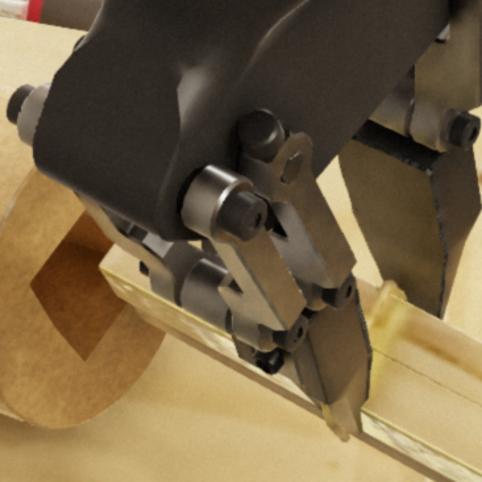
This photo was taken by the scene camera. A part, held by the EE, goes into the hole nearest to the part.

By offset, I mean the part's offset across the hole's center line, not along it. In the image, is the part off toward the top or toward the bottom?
Top
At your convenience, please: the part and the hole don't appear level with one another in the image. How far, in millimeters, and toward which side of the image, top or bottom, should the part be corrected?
Toward the bottom, 9.6 mm
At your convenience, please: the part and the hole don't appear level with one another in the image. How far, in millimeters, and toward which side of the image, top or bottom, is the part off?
Toward the top, 9.6 mm
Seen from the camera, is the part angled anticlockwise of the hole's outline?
Yes
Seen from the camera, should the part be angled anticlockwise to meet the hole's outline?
No
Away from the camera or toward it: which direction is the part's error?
Away from the camera.
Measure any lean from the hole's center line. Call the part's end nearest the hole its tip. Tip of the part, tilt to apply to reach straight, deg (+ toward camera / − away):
-7°
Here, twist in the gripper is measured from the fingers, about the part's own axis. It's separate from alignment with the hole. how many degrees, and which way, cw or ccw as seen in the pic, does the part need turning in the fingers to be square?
8° cw
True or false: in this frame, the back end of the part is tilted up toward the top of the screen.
False
